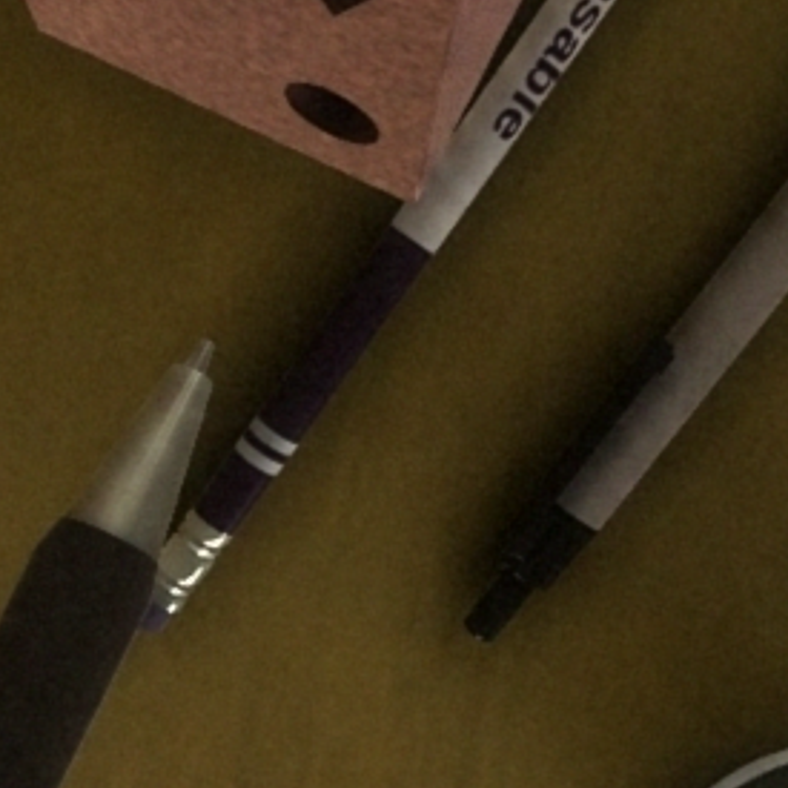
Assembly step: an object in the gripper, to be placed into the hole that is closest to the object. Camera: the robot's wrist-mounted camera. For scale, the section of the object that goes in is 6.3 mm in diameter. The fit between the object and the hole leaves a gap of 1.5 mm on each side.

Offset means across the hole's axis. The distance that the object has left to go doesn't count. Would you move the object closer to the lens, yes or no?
No

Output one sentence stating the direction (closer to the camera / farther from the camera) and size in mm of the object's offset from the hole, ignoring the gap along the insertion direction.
The object is 3 mm closer to the camera.

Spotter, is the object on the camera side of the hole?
Yes

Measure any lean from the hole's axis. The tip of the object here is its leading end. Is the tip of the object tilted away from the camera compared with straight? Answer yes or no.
yes

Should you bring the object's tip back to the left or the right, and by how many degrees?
The right, 2°
